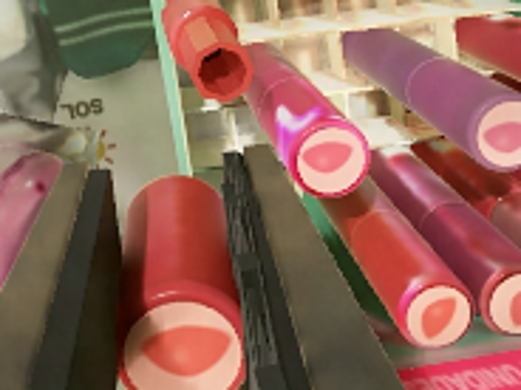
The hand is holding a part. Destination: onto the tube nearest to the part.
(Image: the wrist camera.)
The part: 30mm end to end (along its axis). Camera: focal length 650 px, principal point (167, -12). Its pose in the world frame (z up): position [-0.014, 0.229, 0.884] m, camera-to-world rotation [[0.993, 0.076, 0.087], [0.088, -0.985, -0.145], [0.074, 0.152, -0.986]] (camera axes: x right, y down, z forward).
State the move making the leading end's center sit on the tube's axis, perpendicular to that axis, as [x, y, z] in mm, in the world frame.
[9.8, 18.4, 0.0]
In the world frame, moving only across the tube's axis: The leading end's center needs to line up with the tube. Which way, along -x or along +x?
+x
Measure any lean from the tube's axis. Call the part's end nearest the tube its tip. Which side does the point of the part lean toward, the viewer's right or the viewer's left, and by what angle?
The viewer's right, 4°
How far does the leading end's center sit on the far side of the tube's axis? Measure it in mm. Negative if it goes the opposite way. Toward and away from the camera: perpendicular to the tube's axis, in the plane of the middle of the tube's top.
+13.1
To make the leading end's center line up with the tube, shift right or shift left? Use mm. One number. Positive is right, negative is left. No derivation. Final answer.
+16.3
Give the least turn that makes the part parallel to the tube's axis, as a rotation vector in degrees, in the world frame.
[-1, 4, 0]
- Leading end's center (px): (177, 222)
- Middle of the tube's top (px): (222, 71)
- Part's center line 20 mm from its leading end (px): (180, 300)
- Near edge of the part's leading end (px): (161, 175)
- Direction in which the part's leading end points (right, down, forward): [0.00, -0.16, 0.99]
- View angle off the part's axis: 29°
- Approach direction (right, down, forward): [-0.07, -0.15, 0.99]
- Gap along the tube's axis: 26.4 mm
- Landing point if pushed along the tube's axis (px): (165, 156)
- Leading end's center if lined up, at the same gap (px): (248, 117)
